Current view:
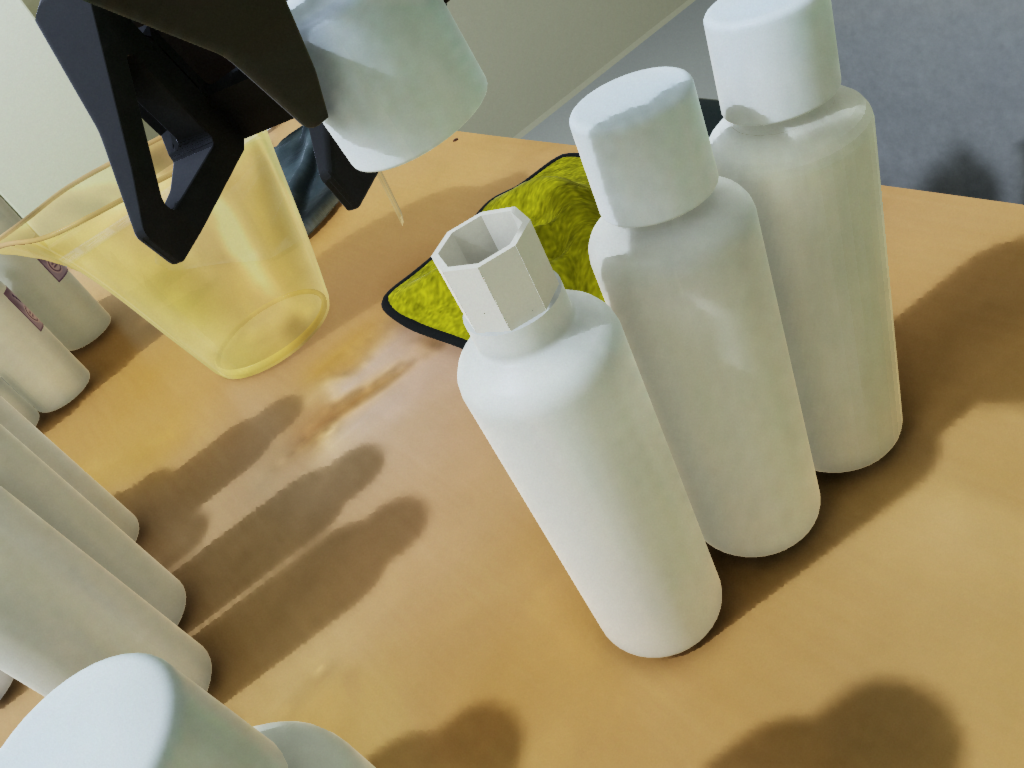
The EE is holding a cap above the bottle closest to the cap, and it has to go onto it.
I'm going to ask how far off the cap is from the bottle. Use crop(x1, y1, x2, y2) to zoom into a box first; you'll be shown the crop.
crop(140, 0, 680, 540)
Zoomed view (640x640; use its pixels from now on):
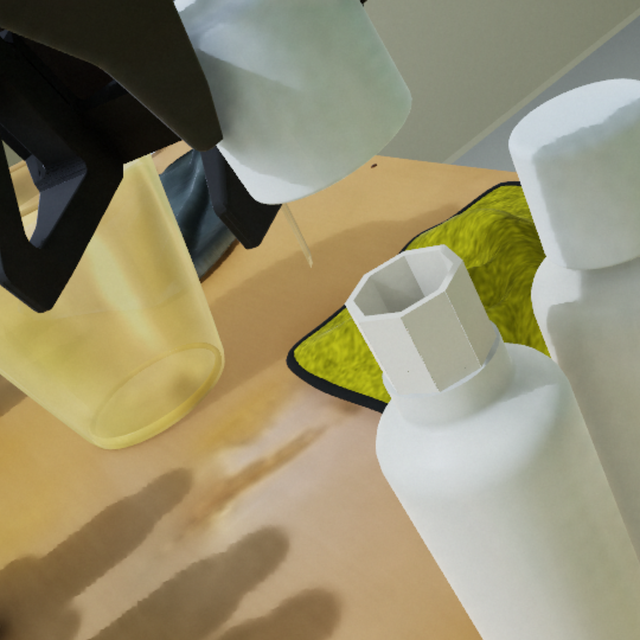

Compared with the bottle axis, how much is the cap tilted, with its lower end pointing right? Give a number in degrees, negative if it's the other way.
5

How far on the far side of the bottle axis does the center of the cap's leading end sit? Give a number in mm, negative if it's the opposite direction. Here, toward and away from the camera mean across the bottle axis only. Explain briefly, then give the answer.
Lower end at x=330, y=144, bottle at x=402, y=281
Gap along the axis ≈ 25.8 mm
Pushed straight on, it lands at x=407, y=299
Its miss has a component of 18.0 px toward the camera
Scale that way ≈ 3.08 px/mm
Offset = 18.0 / 3.08 = 5.8 mm
So: -5.8

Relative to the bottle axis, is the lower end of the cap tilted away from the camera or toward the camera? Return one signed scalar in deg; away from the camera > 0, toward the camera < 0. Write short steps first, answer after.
If it were straight, the cap would be seen about 72° from end-on
It's seen about 70° from end-on
Its back end leans 72 - 70 = 2° toward the camera, so its lower end points away from the camera
So: 2

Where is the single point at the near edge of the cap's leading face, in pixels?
x=347, y=178

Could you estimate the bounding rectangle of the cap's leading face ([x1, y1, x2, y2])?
[251, 87, 413, 206]

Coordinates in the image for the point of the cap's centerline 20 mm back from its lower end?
x=242, y=4

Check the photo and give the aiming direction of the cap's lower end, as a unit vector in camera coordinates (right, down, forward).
[0.45, 0.63, 0.63]

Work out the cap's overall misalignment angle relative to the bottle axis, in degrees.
6°
